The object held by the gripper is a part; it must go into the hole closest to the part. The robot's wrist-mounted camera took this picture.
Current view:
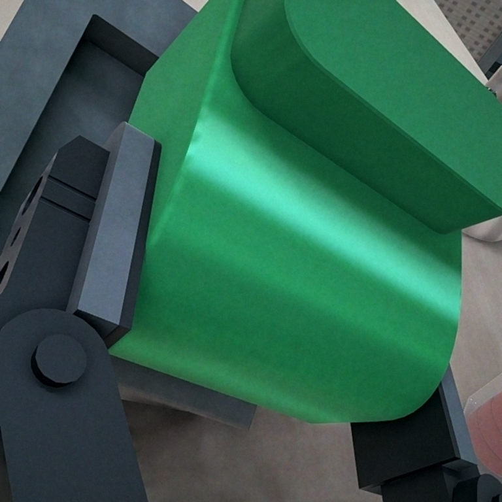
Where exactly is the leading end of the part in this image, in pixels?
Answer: [230, 249]
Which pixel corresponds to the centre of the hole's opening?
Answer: [161, 200]
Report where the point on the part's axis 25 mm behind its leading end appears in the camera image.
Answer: [304, 212]
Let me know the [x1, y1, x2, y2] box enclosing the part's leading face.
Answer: [49, 71, 340, 424]
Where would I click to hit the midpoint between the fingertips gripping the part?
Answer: [269, 255]
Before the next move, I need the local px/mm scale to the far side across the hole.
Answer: 3.9
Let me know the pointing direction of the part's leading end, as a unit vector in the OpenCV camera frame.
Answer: [-0.60, 0.27, 0.75]
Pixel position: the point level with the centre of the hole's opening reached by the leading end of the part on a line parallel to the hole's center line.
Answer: [201, 252]
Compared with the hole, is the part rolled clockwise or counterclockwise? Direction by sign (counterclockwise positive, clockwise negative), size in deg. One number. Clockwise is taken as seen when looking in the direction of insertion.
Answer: 1
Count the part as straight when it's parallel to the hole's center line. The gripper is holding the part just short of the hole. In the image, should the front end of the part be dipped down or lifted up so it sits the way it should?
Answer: up
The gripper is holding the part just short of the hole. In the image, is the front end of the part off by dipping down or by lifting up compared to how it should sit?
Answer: down
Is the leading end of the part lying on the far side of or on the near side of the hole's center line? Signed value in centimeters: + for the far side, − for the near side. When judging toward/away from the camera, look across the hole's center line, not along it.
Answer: 0.7
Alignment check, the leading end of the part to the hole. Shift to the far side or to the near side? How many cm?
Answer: 0.7 cm to the near side
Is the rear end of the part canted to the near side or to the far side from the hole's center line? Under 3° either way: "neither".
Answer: far side
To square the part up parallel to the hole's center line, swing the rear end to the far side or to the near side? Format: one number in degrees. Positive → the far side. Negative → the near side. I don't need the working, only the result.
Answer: -9
